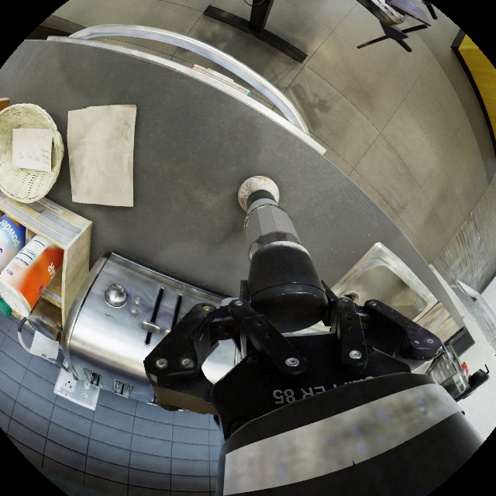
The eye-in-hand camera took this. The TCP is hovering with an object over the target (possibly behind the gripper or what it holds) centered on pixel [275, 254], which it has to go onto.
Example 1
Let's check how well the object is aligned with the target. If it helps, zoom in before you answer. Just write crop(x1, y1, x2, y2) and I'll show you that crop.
crop(210, 190, 380, 360)
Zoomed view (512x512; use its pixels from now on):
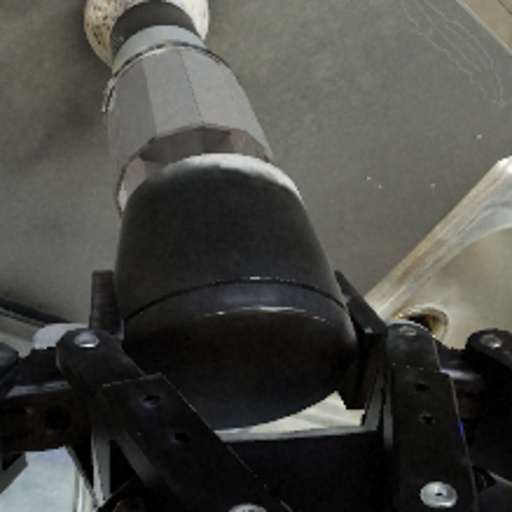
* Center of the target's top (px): (198, 193)
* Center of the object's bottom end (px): (212, 218)
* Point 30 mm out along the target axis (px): (216, 264)
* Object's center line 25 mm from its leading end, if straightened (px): (229, 282)
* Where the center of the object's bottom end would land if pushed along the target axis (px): (204, 191)
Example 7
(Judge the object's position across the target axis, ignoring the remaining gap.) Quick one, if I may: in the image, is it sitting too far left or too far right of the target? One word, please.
right
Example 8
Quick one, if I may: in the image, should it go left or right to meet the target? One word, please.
left
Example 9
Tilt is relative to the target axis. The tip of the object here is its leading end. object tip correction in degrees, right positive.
-6
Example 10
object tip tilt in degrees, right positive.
6
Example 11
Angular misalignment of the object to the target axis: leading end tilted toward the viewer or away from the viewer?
Toward
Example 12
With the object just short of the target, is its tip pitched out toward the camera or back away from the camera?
Out toward the camera
